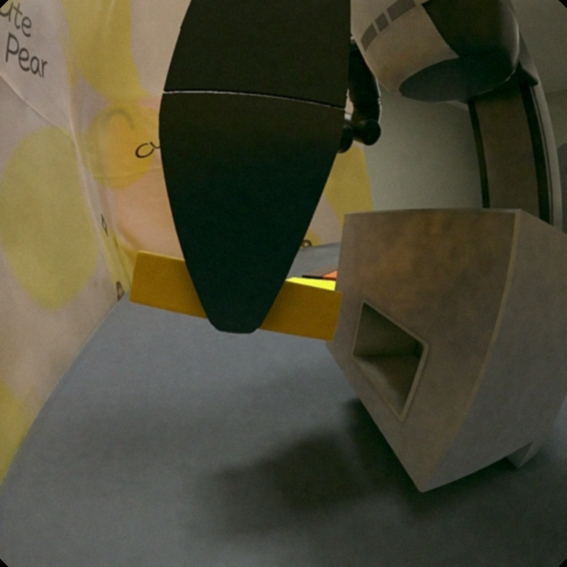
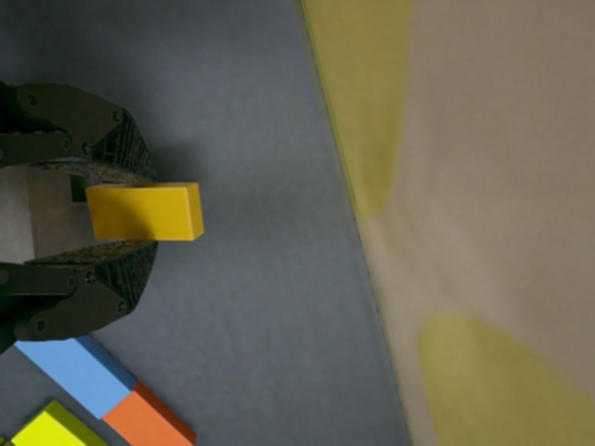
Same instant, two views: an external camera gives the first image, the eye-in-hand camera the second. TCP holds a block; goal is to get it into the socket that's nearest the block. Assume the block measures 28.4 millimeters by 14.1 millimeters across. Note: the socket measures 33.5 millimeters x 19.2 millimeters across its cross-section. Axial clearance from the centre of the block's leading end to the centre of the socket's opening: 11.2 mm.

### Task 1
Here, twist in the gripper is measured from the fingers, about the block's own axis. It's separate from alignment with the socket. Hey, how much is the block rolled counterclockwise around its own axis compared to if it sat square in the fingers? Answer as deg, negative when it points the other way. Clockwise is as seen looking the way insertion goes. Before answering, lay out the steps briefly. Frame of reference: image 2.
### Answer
Across its leading end, its midline runs from (93, 185) to (104, 235)
Square in the fingers, that would run from (98, 185) to (99, 236)
So it's rolled about 14° counterclockwise
Final answer: 14

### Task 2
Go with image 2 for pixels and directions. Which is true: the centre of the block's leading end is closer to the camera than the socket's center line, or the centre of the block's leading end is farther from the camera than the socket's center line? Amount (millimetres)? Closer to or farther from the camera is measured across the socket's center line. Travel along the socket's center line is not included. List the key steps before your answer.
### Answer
Image 2: leading end at (99, 211), socket at (81, 172)
Image 1: leading end at (323, 310), socket at (380, 352)
Let g be the gap along the axis, d the offset away from image 2's camera, and s the offset downward in image 2
s ≈ 21.5 mm
In image 2 it looks 5.9 mm out along the axis: 0.82 g + 0.57 d - 0.03 s = 5.9
In image 1 it looks -13.6 mm across the axis (down is positive): 0.9 d - 0.44 s = -13.6
Solving: g = 11.2 mm, d = -4.6 mm
Final answer: Closer, 4.6 mm

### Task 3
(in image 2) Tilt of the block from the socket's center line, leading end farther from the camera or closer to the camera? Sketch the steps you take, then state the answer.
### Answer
If it were straight, the block would be seen about 57° from end-on
It's seen about 50° from end-on
Its tail end leans 57 - 50 = 7° closer to the camera, so its leading end points farther from the camera
Final answer: Farther

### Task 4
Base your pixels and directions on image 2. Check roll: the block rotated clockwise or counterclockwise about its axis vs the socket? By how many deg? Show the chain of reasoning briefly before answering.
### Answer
Across its leading end, its midline runs from (93, 185) to (104, 235)
Matched to the socket, that would run from (97, 185) to (100, 236)
So it's rolled about 11° counterclockwise
Final answer: Counterclockwise, 11°

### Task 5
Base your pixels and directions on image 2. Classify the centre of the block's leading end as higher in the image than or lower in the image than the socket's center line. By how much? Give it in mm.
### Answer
Lower, 21.5 mm

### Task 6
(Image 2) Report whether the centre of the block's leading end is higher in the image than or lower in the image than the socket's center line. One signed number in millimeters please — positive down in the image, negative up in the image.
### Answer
21.5

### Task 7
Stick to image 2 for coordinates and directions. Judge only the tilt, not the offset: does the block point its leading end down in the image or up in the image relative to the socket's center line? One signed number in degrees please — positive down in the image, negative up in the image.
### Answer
-1
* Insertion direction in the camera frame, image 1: [0.98, 0.08, 0.16]
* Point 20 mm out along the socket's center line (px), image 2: (115, 171)
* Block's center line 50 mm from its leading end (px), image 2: (182, 211)
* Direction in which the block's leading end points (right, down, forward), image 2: [-0.99, -0.01, 0.17]
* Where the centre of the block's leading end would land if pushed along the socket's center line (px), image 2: (79, 211)
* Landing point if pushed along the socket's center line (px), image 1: (354, 312)
